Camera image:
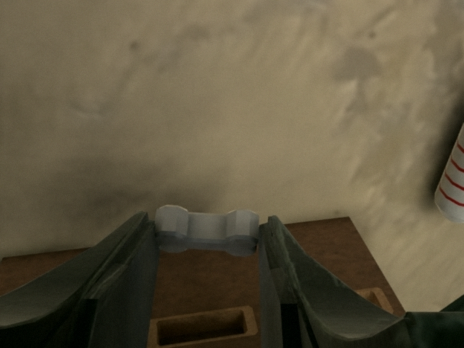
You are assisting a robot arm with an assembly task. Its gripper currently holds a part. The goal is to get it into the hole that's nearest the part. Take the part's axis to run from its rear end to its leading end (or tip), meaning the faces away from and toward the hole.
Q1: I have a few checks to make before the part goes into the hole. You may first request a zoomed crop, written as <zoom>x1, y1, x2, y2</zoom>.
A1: <zoom>90, 88, 350, 348</zoom>
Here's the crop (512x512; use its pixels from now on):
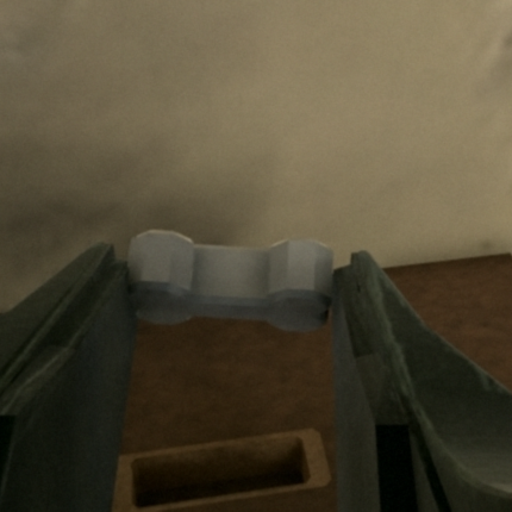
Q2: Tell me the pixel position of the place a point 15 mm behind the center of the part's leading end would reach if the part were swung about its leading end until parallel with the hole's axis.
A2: [228, 232]
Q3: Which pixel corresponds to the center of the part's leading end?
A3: [232, 301]
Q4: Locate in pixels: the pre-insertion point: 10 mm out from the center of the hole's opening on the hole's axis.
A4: [217, 435]
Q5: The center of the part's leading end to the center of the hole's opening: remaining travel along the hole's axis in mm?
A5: 36.5 mm
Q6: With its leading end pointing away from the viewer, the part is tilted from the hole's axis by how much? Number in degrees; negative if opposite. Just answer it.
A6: +26
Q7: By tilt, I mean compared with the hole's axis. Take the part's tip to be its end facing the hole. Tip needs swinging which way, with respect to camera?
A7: Toward the camera.
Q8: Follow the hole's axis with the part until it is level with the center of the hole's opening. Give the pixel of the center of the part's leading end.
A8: [239, 441]
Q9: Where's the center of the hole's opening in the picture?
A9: [220, 470]
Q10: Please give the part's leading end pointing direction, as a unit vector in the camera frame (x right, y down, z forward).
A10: [-0.02, 0.49, 0.87]
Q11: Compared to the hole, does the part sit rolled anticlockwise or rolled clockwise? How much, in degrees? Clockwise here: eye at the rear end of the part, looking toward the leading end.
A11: clockwise, 12°
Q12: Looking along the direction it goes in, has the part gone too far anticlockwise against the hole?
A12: No
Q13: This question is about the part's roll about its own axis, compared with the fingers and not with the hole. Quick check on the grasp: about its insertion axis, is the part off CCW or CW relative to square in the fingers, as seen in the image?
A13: CW
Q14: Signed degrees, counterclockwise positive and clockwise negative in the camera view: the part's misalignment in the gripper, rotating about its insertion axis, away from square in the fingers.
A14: -2°
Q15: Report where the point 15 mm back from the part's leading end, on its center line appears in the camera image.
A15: [229, 266]
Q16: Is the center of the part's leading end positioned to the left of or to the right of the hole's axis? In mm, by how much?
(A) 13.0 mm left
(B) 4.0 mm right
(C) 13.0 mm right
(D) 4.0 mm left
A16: B
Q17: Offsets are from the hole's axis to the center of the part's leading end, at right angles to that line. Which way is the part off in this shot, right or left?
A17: It's off to the right.
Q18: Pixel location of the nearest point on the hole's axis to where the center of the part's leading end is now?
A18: [209, 329]
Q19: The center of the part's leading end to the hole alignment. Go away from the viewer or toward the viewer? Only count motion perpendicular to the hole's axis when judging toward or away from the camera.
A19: toward
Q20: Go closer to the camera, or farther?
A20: Closer.
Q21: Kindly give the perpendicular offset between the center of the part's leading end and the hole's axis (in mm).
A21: 7.3 mm
